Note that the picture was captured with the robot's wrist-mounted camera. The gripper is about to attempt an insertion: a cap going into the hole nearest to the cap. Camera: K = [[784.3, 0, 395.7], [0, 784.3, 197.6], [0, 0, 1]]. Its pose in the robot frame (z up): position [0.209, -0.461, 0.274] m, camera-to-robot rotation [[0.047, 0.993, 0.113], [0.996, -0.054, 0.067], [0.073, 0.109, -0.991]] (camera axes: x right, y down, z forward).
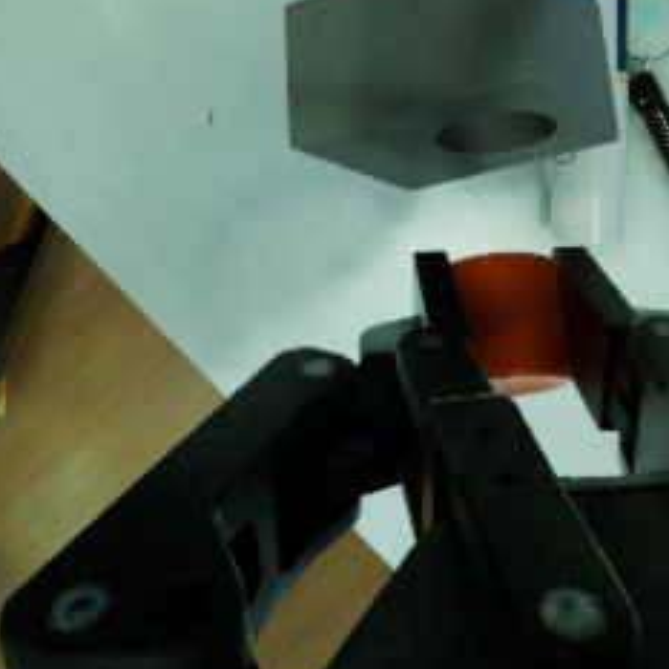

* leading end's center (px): (495, 272)
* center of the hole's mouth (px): (495, 134)
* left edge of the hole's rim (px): (435, 141)
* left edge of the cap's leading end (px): (434, 278)
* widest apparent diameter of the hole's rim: 123 px
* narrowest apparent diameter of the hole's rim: 40 px
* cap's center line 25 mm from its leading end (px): (508, 386)
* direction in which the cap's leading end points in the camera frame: [-0.06, -0.92, 0.40]
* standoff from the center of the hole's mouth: 32 mm
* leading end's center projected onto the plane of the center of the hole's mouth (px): (480, 135)
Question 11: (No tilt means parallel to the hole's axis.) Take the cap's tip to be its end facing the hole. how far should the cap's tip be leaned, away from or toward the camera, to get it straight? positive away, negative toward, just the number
-8°
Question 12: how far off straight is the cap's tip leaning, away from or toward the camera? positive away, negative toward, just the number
+8°
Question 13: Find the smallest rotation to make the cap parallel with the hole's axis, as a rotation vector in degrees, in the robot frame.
[0, 8, 1]
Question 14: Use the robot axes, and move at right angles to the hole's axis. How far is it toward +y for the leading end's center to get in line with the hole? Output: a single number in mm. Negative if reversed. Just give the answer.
3
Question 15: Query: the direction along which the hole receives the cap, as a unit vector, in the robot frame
[-0.93, 0.00, -0.37]
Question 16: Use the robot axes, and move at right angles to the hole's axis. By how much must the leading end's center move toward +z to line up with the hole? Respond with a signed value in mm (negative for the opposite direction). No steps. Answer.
0
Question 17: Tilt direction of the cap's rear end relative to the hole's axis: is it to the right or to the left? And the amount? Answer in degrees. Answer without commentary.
right, 1°
